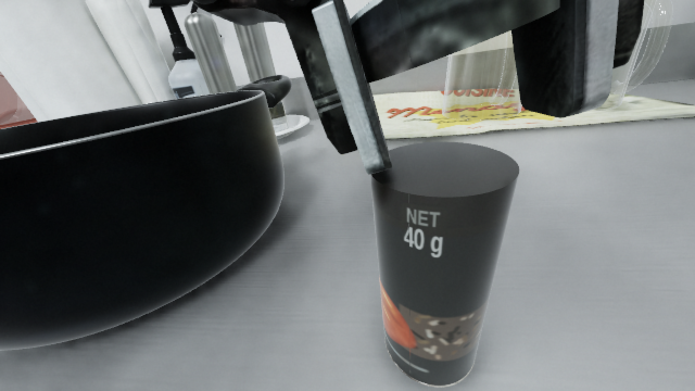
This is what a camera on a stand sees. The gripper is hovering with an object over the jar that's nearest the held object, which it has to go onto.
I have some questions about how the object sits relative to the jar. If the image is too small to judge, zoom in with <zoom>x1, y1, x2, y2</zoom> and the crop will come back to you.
<zoom>270, 0, 620, 350</zoom>
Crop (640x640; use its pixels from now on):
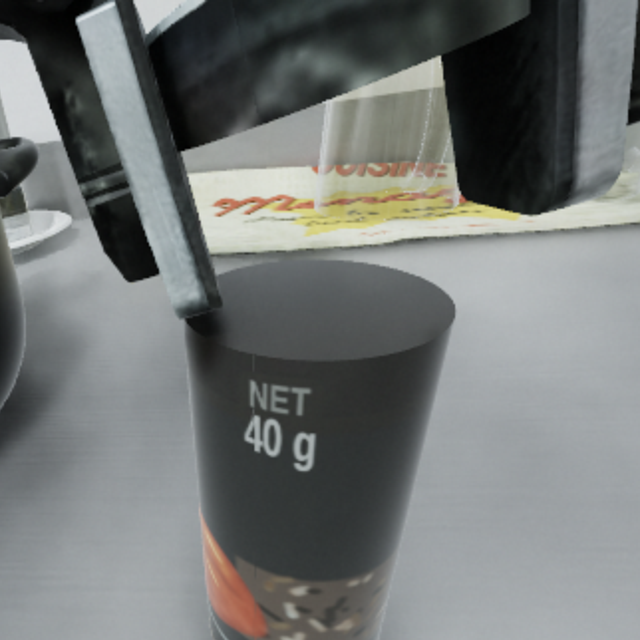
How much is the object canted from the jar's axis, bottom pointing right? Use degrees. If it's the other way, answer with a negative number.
+14
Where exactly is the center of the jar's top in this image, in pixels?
(305, 298)
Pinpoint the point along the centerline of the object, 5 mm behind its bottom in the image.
(314, 48)
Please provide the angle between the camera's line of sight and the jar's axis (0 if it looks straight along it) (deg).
67
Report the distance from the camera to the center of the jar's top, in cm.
7.7 cm
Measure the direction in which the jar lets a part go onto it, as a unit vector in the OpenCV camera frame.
[0.13, 0.87, 0.48]
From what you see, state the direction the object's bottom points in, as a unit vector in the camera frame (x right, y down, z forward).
[0.35, 0.84, 0.41]
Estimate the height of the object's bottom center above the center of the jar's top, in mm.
28.8
